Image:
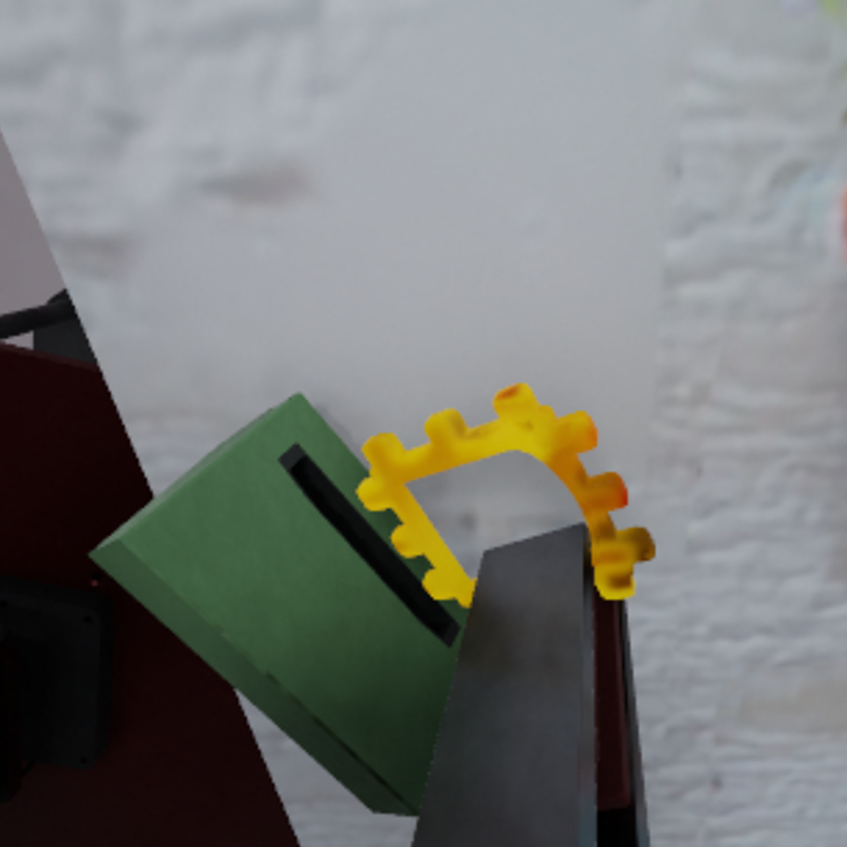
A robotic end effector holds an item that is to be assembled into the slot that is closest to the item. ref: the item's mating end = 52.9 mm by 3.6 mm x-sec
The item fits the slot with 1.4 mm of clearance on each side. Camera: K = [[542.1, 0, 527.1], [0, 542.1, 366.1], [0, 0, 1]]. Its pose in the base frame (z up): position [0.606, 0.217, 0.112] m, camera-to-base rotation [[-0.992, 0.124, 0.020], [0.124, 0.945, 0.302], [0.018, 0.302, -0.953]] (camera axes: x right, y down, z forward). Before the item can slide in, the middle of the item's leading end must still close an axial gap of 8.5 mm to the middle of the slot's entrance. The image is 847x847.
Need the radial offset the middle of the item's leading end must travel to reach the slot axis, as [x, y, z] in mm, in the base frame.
[-0.2, 0.4, -0.1]
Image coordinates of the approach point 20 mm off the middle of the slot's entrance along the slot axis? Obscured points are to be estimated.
(433, 535)
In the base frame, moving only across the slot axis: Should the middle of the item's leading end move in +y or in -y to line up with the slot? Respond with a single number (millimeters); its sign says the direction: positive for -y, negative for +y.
-0.4
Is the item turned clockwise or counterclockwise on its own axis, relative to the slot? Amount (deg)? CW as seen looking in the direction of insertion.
Counterclockwise, 1°
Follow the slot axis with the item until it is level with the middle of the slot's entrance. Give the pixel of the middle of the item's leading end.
(374, 551)
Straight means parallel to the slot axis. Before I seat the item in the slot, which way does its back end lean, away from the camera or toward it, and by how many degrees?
Away from the camera, by 12 degrees.
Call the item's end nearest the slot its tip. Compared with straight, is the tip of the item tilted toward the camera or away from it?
The tip is tilted 12° toward the camera.
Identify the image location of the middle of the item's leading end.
(397, 544)
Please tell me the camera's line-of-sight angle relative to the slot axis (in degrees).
38°
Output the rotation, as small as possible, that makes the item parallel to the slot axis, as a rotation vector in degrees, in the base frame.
[-1, 9, 7]
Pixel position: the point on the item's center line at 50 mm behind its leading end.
(604, 491)
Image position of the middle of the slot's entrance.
(375, 552)
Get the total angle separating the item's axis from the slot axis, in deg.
12°
